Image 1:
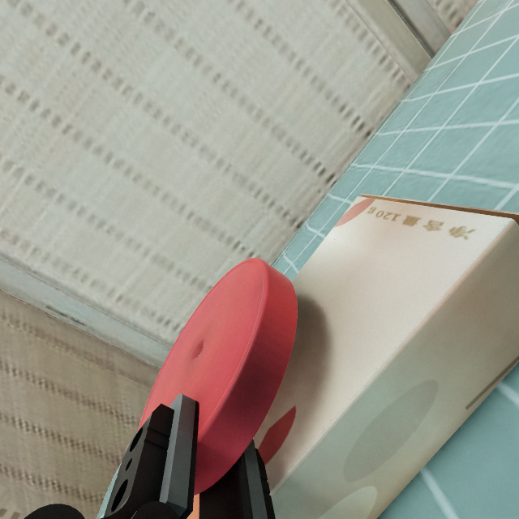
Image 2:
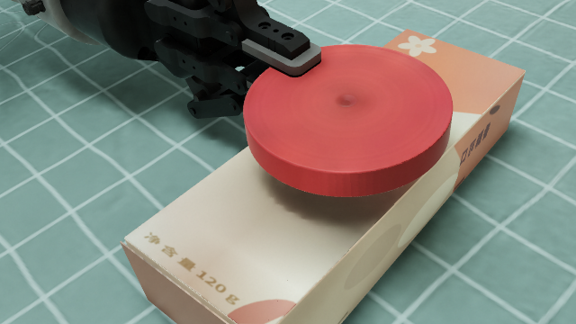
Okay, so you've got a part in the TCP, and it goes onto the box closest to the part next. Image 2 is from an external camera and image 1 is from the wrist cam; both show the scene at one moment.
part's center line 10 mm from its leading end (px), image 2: [346, 108]
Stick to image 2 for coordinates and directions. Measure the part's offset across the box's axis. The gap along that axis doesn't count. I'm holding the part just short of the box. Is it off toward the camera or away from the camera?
It's off toward the camera.
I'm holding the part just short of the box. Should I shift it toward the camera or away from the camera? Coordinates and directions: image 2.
I should shift it away from the camera.
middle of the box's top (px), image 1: [253, 393]
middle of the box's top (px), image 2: [349, 147]
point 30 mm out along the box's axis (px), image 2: [347, 99]
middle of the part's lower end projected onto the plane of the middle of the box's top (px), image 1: [258, 382]
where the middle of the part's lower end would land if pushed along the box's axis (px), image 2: [348, 154]
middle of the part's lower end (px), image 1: [225, 364]
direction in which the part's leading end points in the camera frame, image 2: [0.07, 0.73, 0.68]
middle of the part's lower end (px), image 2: [346, 125]
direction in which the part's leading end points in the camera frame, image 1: [0.79, 0.54, 0.30]
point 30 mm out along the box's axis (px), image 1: [199, 365]
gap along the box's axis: 19 mm
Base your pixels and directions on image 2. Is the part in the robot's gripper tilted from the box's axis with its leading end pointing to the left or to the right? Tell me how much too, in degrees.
left, 1°
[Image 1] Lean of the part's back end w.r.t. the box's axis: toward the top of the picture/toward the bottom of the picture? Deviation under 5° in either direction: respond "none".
none
